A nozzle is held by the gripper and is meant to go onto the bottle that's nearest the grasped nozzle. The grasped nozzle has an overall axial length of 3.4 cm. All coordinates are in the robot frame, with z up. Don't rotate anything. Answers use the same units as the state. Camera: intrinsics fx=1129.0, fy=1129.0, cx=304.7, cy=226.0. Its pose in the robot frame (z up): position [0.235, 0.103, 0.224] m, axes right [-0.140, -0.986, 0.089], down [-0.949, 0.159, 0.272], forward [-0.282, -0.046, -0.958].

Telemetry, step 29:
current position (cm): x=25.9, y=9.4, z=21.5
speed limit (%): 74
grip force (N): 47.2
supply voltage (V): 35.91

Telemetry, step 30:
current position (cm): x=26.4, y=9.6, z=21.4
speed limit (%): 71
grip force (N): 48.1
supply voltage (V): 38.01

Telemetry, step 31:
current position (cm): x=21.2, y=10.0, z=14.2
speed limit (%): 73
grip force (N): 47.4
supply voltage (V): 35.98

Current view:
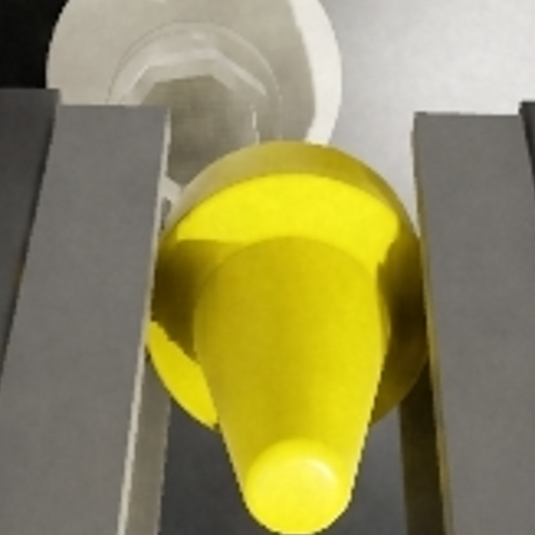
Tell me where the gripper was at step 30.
x=26.4, y=9.6, z=21.4
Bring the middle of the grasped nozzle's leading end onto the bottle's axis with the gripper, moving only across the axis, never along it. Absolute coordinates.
x=21.9, y=10.6, z=14.2
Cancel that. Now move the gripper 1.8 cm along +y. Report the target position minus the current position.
x=0.0, y=1.8, z=0.0
